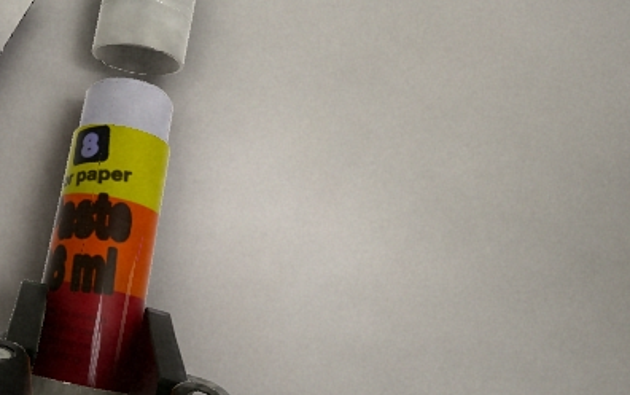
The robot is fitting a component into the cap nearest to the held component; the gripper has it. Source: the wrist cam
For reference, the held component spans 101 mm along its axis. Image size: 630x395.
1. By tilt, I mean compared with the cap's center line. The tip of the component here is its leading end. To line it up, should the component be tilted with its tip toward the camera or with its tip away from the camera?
Tilt it 8.5° with its tip toward the camera.
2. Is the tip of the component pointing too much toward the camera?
No
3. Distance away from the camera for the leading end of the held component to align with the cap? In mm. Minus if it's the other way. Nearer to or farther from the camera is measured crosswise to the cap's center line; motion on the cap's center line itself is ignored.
2
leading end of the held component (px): (130, 94)
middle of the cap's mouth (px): (137, 60)
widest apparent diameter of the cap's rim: 87 px
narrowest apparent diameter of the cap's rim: 27 px
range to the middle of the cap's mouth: 19.9 cm
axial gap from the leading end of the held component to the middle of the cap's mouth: 12 mm
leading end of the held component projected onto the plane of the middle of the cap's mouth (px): (137, 57)
